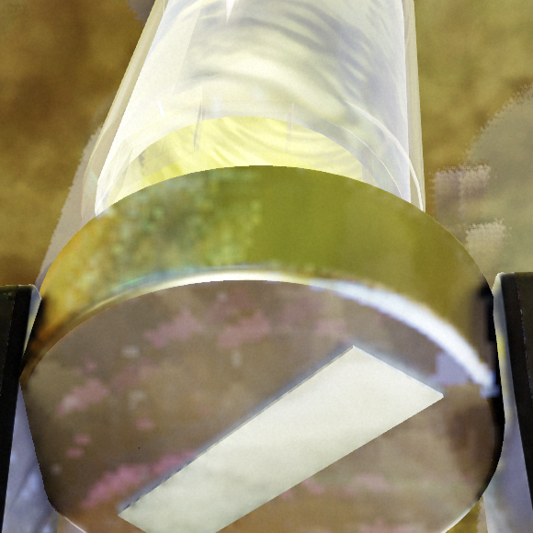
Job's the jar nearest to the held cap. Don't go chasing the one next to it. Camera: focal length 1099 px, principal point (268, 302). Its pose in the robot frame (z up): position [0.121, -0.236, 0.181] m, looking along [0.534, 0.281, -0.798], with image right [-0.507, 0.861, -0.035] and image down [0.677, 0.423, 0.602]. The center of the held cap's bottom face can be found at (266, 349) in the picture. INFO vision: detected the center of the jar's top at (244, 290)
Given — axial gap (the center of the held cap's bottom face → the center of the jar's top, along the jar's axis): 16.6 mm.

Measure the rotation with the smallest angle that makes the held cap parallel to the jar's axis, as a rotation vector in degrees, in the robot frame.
[3, -6, 0]
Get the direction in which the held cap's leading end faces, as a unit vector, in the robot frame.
[-0.10, -0.06, -0.99]
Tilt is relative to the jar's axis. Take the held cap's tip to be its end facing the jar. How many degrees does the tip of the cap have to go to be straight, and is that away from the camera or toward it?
6°, away from the camera
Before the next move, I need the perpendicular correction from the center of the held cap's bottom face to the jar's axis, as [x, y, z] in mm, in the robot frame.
[5.9, -0.2, 0.0]
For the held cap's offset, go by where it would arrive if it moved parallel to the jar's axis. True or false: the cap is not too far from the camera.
True
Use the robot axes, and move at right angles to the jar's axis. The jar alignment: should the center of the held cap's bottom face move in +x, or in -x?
+x
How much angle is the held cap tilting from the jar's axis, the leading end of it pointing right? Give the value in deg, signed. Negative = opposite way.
-1
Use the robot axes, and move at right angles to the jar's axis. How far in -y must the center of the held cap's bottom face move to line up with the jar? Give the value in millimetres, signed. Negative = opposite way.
0
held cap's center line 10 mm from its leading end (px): (262, 426)
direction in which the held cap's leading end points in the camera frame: [0.03, -0.69, 0.72]
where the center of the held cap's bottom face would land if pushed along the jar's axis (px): (271, 254)
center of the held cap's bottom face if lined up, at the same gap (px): (235, 386)
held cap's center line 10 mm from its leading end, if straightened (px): (262, 418)
